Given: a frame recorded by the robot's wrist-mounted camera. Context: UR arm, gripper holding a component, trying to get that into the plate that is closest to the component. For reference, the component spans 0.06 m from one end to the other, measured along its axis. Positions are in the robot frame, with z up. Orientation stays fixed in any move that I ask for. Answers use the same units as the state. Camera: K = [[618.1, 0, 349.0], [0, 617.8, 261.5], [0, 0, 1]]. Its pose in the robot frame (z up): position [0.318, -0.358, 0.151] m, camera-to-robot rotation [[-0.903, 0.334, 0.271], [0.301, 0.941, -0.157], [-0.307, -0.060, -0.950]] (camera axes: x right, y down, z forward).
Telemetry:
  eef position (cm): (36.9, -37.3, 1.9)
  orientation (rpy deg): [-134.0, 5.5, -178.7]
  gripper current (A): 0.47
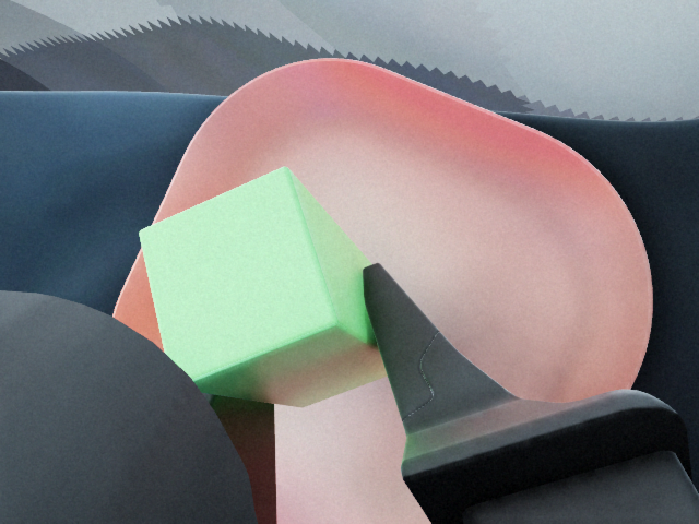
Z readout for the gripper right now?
1.9
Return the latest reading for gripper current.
0.47 A
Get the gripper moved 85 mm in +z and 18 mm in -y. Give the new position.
(36.9, -39.1, 10.4)
